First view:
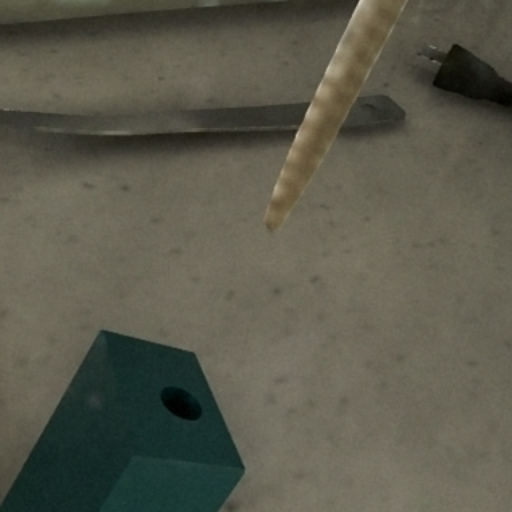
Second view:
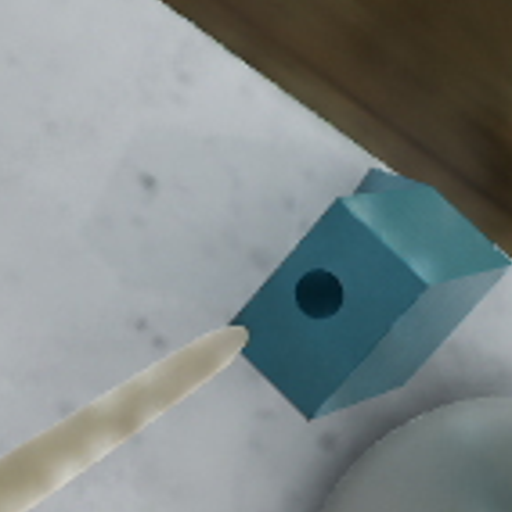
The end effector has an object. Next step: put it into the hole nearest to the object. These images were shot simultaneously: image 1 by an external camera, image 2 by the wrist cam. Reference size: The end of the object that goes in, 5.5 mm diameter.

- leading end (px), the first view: (269, 228)
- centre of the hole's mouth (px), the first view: (181, 403)
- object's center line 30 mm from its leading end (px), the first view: (360, 45)
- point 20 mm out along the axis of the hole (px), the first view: (240, 309)
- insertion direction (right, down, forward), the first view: [-0.52, 0.82, 0.23]
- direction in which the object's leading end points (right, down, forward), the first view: [-0.42, 0.83, 0.38]
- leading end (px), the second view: (240, 334)
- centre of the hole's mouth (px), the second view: (319, 294)
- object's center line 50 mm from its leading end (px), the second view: (146, 396)
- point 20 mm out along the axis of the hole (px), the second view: (271, 305)
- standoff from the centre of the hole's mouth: 33.9 mm
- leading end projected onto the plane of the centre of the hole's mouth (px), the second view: (324, 313)
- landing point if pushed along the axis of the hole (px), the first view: (166, 393)
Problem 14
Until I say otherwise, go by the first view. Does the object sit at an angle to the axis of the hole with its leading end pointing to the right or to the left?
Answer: right
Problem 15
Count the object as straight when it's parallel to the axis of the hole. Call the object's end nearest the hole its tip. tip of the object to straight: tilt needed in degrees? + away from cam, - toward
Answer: -9°
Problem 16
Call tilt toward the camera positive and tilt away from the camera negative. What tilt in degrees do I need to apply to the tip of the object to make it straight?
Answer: +9°
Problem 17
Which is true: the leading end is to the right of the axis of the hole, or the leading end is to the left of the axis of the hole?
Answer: left
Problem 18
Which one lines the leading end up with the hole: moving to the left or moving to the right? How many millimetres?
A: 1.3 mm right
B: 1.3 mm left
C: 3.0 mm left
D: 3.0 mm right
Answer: D
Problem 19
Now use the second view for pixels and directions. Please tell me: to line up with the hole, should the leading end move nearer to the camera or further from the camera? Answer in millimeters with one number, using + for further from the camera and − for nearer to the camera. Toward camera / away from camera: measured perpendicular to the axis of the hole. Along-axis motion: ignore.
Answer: +0.1
